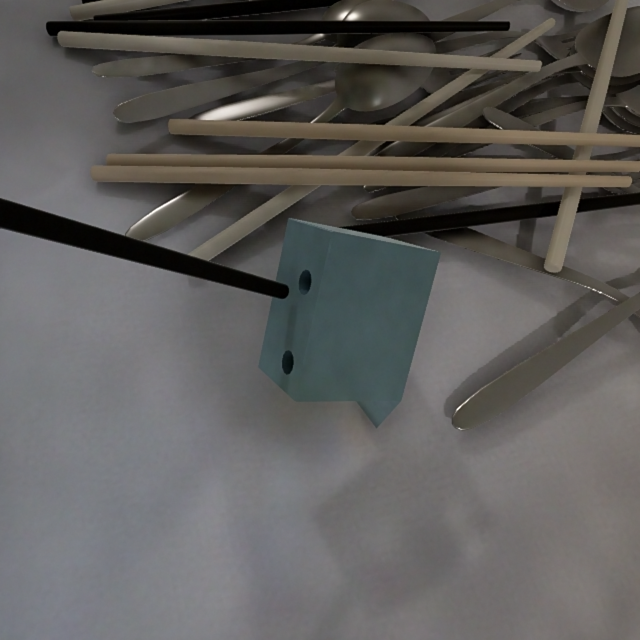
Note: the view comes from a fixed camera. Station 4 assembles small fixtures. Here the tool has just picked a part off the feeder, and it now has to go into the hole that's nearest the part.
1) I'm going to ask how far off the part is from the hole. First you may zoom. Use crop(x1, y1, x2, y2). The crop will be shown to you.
crop(170, 190, 340, 360)
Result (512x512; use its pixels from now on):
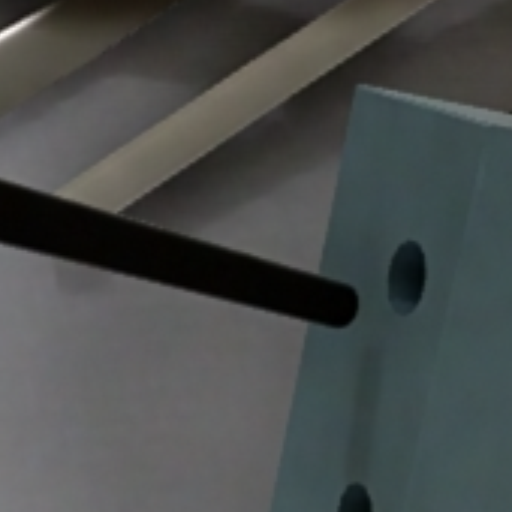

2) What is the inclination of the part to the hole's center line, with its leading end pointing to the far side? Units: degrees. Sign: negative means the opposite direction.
9

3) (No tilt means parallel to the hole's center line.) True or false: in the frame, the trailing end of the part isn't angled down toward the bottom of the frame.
True

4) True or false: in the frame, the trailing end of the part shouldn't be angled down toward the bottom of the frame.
False

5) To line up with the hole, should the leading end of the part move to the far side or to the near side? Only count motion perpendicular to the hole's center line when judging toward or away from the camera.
Near side

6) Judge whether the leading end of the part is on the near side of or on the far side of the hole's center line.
Far side

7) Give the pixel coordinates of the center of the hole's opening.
[406, 277]

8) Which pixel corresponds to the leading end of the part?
[348, 308]

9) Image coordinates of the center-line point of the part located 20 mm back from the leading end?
[173, 259]

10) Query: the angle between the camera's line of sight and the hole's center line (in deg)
60°

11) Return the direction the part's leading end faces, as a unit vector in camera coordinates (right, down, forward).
[0.73, 0.18, 0.66]

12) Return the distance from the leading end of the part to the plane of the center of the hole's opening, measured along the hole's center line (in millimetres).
3.1 mm

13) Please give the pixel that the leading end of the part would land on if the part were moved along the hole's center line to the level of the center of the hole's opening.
[376, 311]
